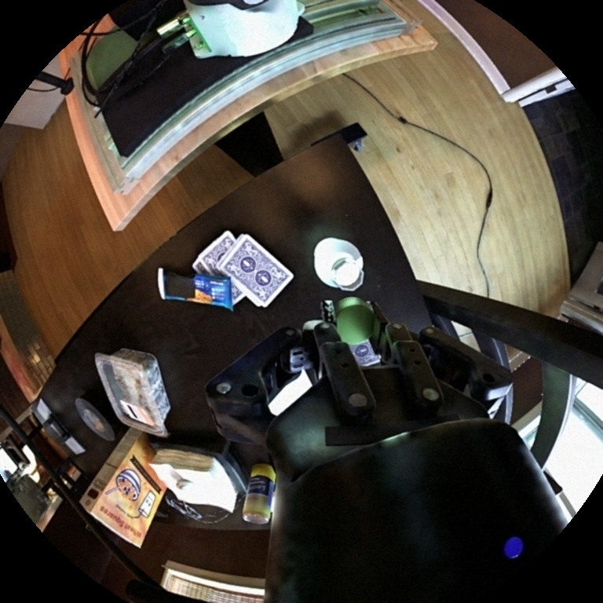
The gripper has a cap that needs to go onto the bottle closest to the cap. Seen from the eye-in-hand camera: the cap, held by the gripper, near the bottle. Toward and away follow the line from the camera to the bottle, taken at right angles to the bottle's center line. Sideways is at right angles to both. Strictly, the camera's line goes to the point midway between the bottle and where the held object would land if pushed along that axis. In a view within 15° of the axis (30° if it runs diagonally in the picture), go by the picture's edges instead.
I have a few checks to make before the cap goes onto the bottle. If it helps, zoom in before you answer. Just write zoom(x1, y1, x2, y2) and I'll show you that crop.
zoom(290, 220, 420, 350)
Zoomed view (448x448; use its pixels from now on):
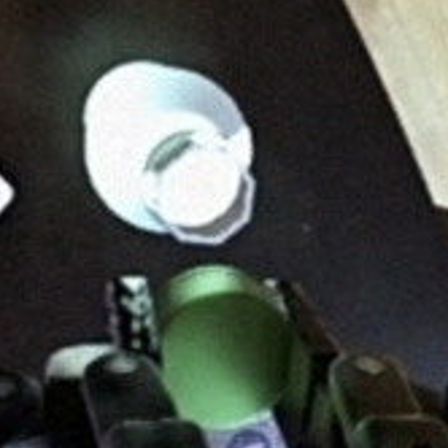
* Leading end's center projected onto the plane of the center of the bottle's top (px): (192, 295)
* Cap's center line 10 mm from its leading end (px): (218, 352)
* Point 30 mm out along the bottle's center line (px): (231, 228)
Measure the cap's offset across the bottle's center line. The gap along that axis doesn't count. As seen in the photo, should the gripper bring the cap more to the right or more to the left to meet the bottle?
It should bring it more to the right.
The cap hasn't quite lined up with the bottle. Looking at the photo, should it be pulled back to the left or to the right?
It should be pulled back to the right.
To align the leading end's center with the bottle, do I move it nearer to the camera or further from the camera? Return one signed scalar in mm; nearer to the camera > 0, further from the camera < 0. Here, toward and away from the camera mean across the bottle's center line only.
+18.3
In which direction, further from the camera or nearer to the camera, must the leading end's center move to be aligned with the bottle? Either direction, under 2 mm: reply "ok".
Nearer
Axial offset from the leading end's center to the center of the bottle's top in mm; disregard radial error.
Unclear from nearly end-on: roughly 9 to 28 mm. A side view would settle it.
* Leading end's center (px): (209, 333)
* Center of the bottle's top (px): (205, 195)
